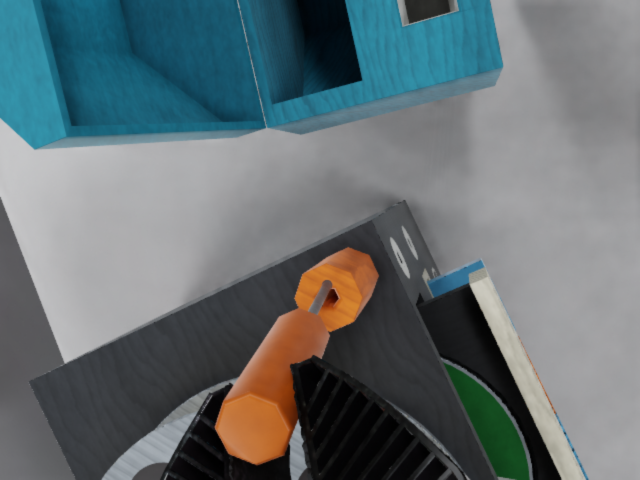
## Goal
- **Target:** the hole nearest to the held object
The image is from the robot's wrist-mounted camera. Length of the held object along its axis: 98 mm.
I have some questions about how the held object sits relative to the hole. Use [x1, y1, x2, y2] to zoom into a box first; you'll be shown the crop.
[280, 230, 380, 330]
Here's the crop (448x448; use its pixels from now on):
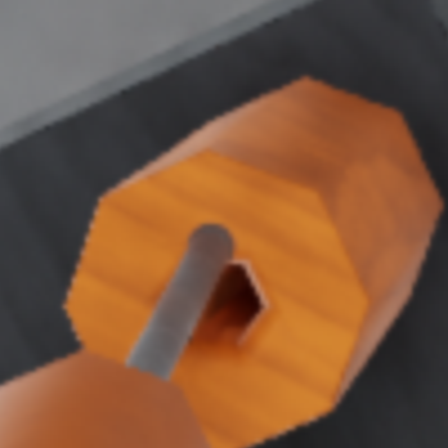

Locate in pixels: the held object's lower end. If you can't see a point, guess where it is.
x=214, y=240

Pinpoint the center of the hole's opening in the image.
x=214, y=304

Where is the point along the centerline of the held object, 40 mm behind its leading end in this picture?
x=121, y=422

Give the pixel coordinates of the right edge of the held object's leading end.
x=238, y=241

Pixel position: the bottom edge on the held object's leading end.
x=214, y=263

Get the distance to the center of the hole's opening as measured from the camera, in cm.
21.4 cm

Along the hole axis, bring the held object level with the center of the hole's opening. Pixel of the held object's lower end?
x=221, y=233

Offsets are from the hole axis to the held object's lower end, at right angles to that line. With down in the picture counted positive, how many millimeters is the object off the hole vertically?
-5.4 mm

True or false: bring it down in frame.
True

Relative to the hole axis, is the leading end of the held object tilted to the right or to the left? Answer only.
Left

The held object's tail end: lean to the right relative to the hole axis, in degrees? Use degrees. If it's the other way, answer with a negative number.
3

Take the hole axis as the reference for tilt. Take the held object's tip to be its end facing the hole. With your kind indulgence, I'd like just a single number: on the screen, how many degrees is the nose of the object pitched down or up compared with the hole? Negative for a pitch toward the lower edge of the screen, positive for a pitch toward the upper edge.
+6°

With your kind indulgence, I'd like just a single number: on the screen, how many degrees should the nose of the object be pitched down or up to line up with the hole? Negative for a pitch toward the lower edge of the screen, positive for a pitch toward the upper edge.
-6°

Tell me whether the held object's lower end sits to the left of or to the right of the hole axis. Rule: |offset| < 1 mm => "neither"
neither
